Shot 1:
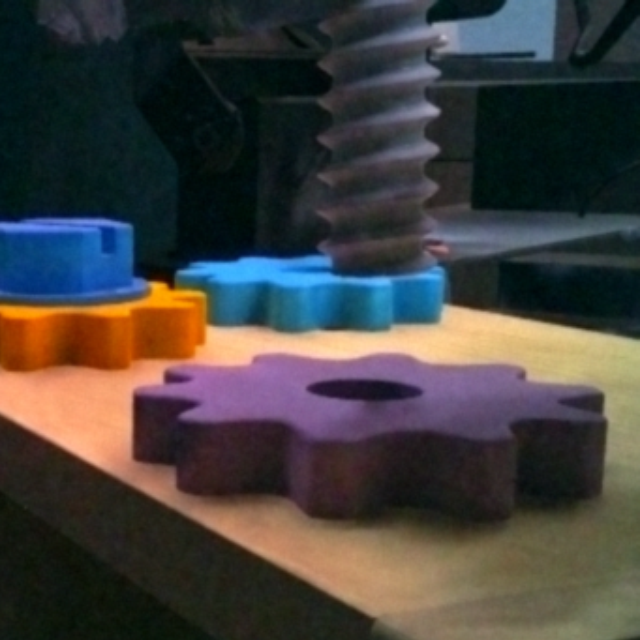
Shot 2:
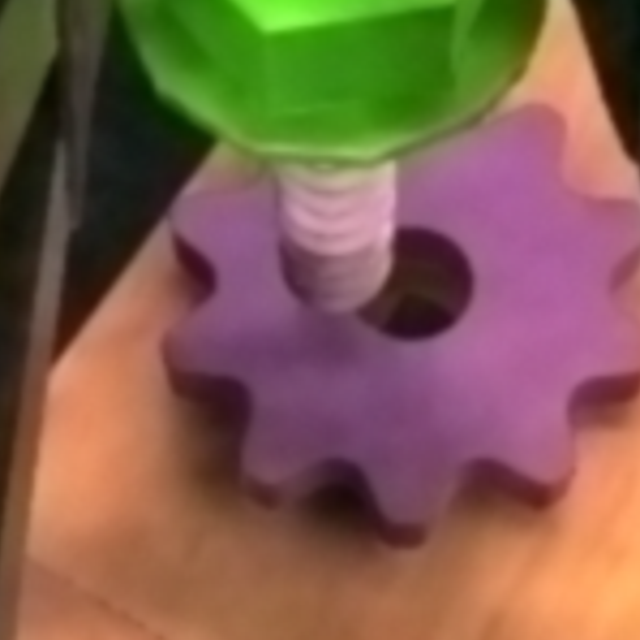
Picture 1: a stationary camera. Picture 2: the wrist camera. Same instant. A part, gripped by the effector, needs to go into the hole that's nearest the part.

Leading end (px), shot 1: (382, 274)
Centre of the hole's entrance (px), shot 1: (363, 389)
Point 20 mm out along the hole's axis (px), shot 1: (371, 220)
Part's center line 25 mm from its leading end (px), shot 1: (385, 41)
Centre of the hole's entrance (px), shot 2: (410, 282)
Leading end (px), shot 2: (335, 266)
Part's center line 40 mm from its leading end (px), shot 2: (333, 40)
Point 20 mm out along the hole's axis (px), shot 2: (416, 195)
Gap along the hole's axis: 14.8 mm
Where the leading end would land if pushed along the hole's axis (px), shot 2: (336, 326)
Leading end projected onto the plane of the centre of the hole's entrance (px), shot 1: (376, 405)
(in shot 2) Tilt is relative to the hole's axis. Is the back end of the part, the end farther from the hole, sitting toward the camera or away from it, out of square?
Away from it
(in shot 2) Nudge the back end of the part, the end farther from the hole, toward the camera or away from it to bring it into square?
Toward the camera
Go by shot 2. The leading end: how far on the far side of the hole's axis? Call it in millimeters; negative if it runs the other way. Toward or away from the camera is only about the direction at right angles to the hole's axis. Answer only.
-5.3
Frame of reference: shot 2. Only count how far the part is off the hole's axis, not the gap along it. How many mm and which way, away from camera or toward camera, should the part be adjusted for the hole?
5.3 mm away from the camera.
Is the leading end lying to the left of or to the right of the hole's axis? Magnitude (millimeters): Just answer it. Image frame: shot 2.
Left, 7.7 mm
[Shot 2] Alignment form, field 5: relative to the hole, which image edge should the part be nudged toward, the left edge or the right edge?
Right edge
